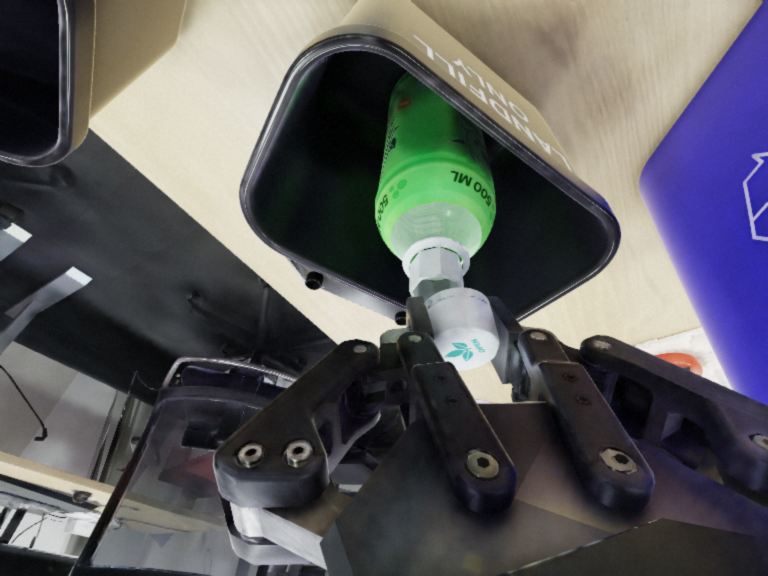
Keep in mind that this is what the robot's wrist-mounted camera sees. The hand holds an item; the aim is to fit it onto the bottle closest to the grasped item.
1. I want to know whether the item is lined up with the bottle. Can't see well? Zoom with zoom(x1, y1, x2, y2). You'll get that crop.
zoom(380, 250, 530, 400)
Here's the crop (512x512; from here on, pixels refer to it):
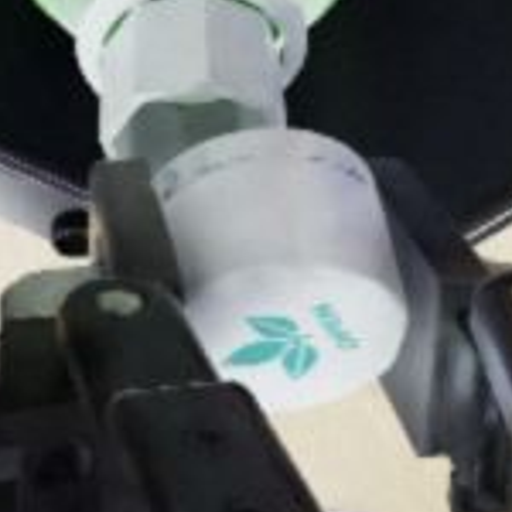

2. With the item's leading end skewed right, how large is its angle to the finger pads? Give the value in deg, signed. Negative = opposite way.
0

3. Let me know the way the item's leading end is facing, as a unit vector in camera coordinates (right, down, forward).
[-0.02, -0.71, 0.70]

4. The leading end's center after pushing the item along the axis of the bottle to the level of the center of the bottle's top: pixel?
(250, 154)

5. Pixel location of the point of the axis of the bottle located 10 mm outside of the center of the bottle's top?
(195, 207)

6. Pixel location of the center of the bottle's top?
(194, 147)

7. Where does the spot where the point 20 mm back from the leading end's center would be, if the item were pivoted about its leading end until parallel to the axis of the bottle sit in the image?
(263, 343)

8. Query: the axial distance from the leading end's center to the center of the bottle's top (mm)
9.1 mm

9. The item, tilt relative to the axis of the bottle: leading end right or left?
left

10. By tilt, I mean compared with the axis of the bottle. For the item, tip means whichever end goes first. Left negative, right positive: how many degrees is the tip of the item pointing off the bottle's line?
-5°

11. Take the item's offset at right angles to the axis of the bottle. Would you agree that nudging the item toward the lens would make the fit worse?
No

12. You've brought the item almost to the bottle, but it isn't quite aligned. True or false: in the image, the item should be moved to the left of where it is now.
True

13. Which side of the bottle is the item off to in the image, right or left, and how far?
Right, 7.2 mm
